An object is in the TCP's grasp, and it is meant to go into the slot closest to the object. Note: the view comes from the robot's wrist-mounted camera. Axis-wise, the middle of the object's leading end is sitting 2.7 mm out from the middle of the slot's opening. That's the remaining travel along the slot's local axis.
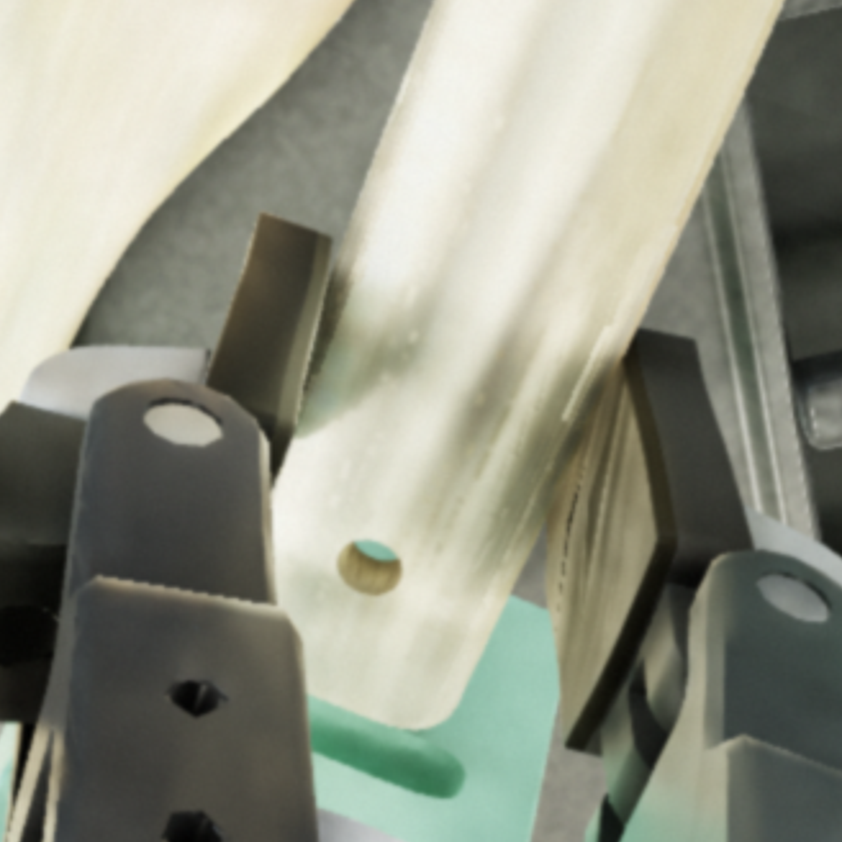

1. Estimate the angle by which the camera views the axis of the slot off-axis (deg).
44
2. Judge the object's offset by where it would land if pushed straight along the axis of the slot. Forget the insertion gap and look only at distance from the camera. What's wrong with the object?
Too far from the camera.
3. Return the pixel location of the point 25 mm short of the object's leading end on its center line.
[396, 500]
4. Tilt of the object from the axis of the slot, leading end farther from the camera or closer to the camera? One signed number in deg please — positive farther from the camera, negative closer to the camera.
-1
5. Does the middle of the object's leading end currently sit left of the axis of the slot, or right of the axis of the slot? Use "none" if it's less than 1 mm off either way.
left
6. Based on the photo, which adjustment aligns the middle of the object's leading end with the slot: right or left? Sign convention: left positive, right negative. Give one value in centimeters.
-0.35
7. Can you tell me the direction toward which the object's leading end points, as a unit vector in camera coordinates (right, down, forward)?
[-0.30, 0.77, 0.56]
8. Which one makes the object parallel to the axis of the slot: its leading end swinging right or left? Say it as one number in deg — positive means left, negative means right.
1
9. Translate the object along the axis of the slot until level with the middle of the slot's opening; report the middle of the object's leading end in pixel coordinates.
[315, 697]
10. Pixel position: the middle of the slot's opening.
[337, 732]
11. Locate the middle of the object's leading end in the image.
[323, 680]
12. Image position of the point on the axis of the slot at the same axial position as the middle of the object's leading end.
[345, 715]
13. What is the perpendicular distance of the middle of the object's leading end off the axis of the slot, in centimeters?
0.48
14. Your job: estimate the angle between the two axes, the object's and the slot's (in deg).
1
